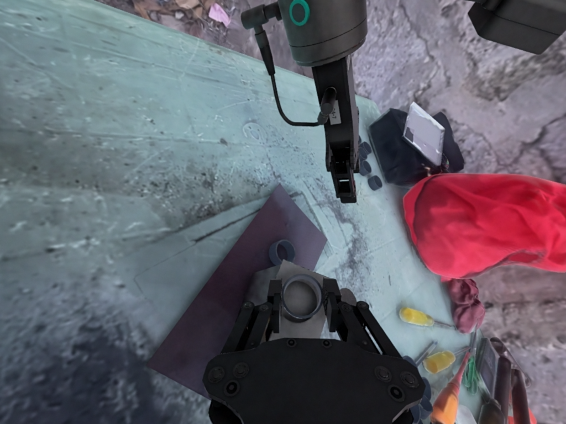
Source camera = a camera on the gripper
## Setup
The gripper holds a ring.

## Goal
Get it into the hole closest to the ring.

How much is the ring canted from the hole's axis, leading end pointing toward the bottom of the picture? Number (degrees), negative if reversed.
0.0

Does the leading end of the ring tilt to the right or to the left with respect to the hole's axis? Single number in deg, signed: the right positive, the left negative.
+0.2

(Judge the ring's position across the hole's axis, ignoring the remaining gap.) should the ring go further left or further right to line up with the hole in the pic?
further left

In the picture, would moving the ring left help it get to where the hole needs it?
Yes

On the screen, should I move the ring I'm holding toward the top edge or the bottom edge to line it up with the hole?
bottom

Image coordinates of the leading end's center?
(301, 297)

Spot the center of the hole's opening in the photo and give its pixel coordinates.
(297, 300)

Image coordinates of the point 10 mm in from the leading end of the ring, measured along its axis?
(302, 295)

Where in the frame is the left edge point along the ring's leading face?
(281, 297)

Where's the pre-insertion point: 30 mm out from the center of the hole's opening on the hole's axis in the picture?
(299, 296)

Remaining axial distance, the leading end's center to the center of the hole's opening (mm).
Unclear from nearly end-on: about 0 to 18 mm. A look from the side would help.

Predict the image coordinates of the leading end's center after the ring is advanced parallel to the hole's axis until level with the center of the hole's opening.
(300, 298)

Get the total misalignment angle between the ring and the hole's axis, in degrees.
0.2
